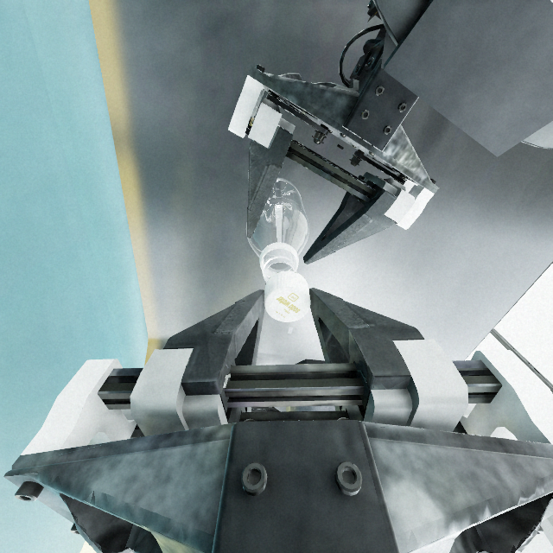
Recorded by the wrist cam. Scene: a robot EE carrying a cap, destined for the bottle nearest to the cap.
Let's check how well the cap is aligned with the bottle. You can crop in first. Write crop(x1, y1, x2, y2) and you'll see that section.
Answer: crop(220, 230, 320, 330)
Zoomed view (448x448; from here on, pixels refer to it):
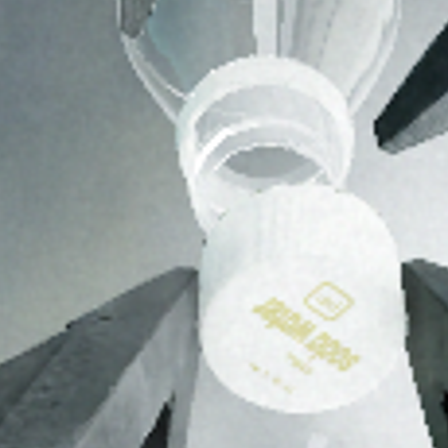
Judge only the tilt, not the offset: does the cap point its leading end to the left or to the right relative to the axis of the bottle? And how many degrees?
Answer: 1 deg right
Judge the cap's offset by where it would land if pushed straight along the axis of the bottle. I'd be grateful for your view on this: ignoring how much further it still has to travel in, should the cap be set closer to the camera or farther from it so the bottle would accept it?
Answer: closer
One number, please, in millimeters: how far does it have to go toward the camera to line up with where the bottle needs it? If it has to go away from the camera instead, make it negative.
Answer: +2.4 mm
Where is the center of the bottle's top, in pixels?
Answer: (268, 202)
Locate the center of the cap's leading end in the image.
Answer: (298, 264)
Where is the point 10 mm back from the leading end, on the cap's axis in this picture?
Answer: (300, 303)
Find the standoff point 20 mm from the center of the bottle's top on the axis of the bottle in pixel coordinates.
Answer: (271, 274)
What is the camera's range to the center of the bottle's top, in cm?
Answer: 18.3 cm
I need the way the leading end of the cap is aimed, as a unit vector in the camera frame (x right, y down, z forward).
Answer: [0.01, -0.53, 0.85]
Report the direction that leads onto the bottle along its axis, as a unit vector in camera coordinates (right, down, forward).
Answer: [-0.01, -0.55, 0.84]
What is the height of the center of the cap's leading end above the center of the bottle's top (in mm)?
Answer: 14.8
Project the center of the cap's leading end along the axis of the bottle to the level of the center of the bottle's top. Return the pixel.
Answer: (294, 212)
